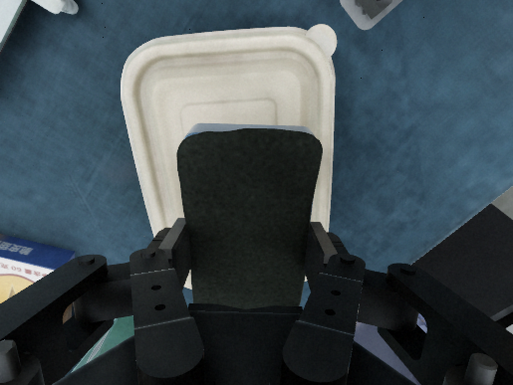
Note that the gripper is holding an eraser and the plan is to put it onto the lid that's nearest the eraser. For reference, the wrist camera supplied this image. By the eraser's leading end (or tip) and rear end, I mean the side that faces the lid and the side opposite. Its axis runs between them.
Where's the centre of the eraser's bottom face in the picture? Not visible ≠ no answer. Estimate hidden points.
(248, 229)
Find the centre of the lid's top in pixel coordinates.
(235, 191)
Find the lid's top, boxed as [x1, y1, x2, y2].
[177, 98, 280, 262]
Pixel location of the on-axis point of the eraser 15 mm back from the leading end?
(248, 246)
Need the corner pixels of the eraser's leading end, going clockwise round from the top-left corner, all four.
(188, 121), (314, 125), (292, 306), (200, 304)
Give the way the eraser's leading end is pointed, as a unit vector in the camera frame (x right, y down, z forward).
[0.00, -0.50, 0.87]
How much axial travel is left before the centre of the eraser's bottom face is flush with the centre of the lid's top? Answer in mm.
54.2 mm
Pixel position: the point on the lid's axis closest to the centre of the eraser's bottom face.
(228, 237)
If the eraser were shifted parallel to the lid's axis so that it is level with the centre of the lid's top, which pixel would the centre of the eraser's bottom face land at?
(250, 184)
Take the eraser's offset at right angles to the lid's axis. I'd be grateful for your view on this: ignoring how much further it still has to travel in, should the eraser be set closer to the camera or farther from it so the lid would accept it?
farther
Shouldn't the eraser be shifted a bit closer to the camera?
No
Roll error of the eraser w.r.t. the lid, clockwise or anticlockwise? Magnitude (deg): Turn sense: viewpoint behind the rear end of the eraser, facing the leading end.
clockwise, 5°
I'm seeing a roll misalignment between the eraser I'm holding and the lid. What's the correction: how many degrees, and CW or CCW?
5° CCW
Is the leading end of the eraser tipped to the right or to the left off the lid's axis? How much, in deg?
left, 1°
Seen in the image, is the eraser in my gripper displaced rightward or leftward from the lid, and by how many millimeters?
Rightward, 9.8 mm
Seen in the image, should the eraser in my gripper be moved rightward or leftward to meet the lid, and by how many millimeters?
Leftward, 9.8 mm
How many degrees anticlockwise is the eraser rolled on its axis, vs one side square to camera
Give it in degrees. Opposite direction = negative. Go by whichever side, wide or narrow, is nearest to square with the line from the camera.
0
